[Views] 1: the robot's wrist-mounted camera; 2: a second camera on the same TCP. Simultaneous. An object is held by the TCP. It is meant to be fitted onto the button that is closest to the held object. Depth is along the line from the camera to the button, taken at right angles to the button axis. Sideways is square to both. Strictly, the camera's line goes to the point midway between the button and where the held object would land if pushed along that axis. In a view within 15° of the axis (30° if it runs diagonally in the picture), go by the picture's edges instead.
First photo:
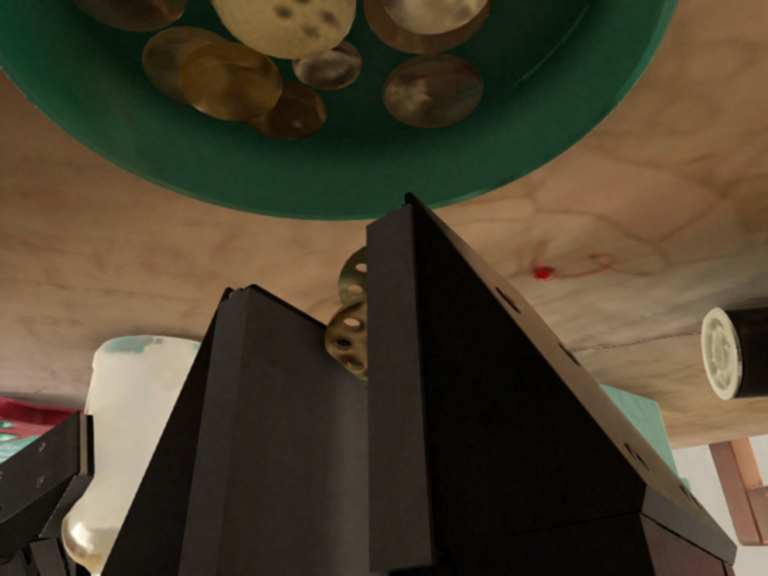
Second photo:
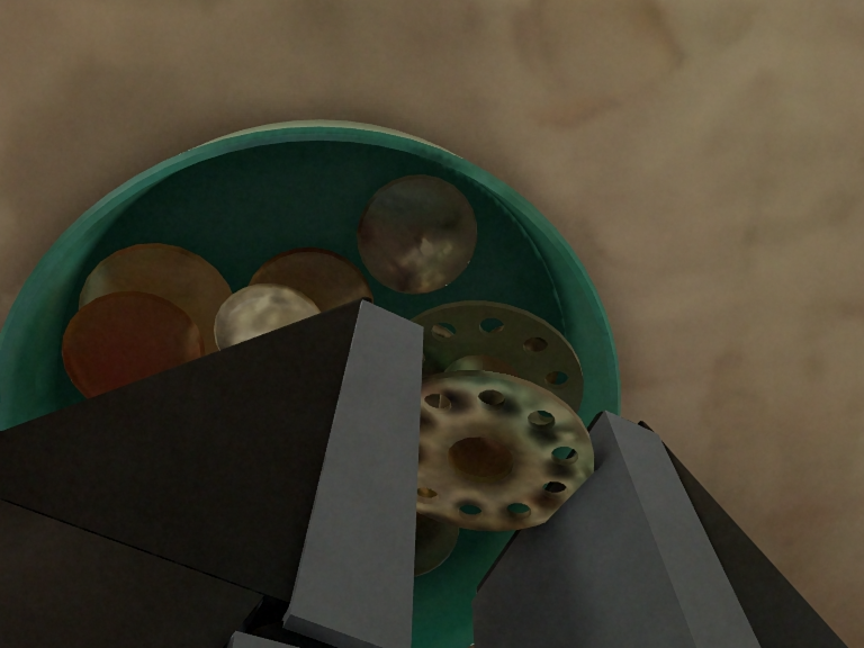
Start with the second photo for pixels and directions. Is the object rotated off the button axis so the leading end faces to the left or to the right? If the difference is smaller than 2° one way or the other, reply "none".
right
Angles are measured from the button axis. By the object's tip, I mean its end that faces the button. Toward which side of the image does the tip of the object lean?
Right
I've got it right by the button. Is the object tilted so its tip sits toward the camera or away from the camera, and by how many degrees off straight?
Tip toward the camera, 8°
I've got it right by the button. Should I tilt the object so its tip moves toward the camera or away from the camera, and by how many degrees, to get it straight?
Tip away from the camera, 8°
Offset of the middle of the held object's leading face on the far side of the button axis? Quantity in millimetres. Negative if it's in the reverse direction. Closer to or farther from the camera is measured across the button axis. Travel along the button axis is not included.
6.1
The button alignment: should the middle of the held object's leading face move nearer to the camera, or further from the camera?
nearer
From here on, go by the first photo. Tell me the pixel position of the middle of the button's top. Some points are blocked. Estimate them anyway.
[432, 98]
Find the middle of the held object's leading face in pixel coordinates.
[406, 288]
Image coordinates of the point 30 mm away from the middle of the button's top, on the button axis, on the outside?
[444, 251]
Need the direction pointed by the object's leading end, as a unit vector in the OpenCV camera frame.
[0.12, -0.70, 0.70]
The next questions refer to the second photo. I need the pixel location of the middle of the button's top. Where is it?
[418, 237]
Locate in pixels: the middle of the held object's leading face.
[482, 380]
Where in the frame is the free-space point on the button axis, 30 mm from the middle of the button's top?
[459, 301]
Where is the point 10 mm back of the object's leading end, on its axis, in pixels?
[475, 452]
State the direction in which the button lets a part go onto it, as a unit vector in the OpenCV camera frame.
[-0.16, -0.34, 0.93]
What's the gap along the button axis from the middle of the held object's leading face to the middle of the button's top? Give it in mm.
37.1 mm
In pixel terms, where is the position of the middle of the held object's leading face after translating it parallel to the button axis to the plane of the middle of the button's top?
[426, 279]
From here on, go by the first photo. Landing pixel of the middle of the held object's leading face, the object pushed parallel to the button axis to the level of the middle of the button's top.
[397, 91]
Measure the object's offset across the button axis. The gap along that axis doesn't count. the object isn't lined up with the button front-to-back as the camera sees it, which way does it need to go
back, away from the camera
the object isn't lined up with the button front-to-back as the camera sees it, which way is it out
forward, toward the camera
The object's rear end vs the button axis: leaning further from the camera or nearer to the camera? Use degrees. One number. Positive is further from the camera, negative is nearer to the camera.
-22
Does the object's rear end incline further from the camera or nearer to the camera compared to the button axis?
nearer
